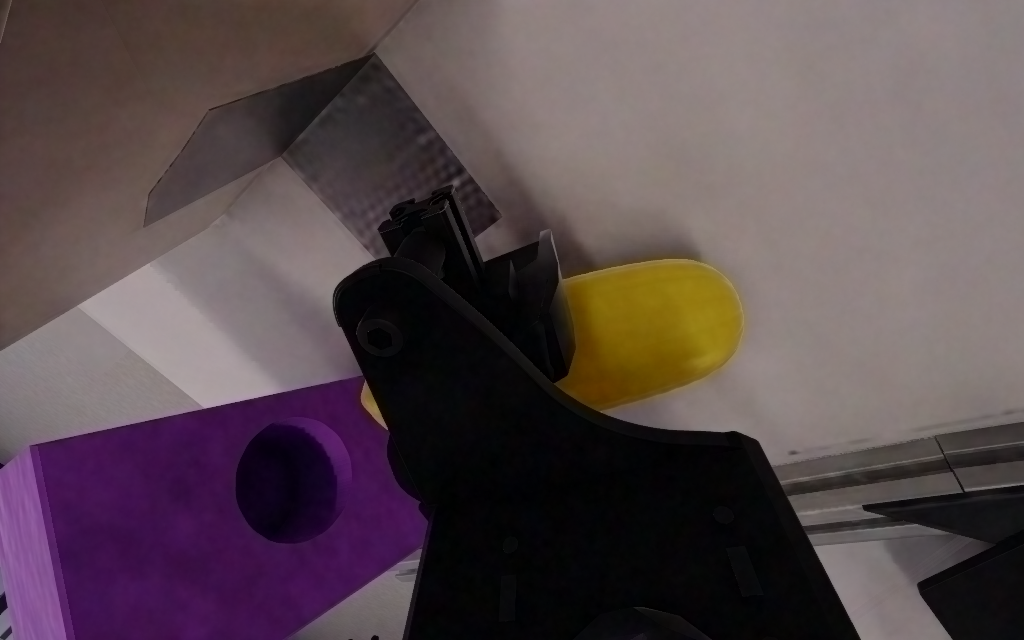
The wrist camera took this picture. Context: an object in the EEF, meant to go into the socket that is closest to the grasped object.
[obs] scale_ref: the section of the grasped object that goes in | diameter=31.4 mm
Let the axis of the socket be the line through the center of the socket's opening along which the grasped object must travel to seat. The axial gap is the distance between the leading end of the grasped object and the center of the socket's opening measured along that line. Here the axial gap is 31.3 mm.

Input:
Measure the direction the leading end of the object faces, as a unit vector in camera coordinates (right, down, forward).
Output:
[-0.95, 0.26, 0.16]
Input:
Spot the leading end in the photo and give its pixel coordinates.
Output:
[362, 400]
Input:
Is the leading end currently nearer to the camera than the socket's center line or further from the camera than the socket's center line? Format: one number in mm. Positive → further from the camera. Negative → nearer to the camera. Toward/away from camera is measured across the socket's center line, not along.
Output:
3.8
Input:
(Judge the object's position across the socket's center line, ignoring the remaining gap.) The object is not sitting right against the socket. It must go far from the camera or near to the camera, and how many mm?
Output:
Near to the camera, by 3.8 mm.
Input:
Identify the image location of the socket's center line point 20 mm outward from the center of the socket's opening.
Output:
[340, 465]
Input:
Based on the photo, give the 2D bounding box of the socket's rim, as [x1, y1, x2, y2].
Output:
[235, 416, 351, 543]
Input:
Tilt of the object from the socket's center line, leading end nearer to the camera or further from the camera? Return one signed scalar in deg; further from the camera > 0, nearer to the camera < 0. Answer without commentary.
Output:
-24
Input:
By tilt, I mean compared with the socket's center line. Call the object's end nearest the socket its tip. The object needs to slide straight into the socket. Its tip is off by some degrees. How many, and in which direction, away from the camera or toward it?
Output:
24 degrees, toward the camera.
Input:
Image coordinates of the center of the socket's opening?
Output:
[299, 477]
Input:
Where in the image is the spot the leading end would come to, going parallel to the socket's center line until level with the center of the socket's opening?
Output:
[298, 426]
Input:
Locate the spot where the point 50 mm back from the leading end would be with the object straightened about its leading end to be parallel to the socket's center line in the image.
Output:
[511, 341]
